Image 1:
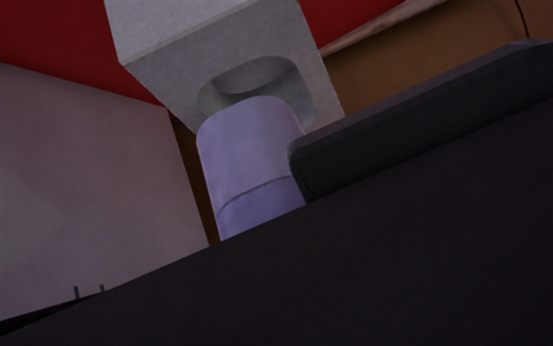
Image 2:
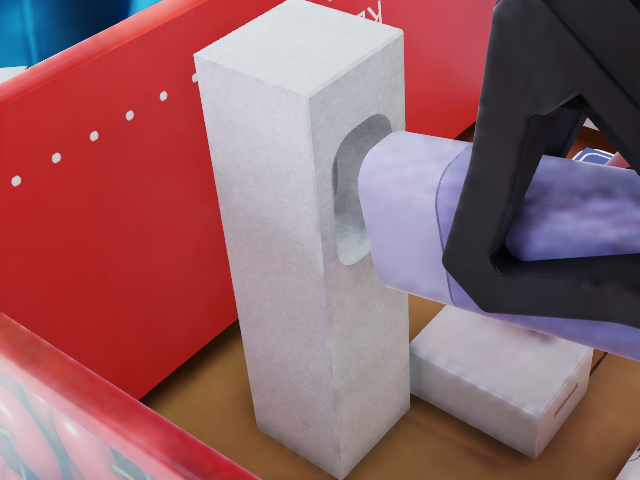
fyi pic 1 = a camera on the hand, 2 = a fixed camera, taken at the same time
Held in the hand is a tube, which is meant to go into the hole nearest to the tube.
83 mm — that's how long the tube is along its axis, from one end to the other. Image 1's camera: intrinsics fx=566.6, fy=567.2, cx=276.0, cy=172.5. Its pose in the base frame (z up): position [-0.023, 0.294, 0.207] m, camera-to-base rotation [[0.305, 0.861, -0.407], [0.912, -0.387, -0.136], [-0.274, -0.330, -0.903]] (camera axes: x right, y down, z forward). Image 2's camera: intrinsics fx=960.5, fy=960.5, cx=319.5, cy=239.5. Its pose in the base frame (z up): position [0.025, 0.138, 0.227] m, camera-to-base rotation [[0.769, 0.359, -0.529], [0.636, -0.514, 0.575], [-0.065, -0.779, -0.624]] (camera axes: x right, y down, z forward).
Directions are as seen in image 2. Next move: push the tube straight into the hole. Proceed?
No. Tilt the tube's back end 8° toward the bottom of the picture and 6° further from the camera, pivoting on its leading end. Move the tube 1.5 mm toward the top of the picture and 3.1 mm further from the camera. Then push it straight in.

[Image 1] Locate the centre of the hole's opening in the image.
(262,108)

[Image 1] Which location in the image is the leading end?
(261,151)

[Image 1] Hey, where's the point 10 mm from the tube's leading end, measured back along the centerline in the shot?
(273,187)

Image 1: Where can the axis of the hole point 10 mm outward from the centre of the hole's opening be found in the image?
(275,145)

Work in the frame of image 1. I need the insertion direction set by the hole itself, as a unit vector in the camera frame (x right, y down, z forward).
[-0.30, -0.86, 0.41]

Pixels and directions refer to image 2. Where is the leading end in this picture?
(393,210)

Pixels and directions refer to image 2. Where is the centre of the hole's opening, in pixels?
(364,191)

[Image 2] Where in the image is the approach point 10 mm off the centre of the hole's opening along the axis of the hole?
(399,205)

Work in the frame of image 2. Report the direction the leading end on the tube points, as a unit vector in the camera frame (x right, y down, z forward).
[-0.76, -0.21, 0.62]

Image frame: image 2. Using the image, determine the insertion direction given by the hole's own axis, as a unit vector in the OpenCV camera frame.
[-0.77, -0.36, 0.53]

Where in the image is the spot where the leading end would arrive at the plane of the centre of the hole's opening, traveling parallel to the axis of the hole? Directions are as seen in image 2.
(355,194)

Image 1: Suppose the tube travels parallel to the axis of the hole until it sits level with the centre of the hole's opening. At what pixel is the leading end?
(248,112)
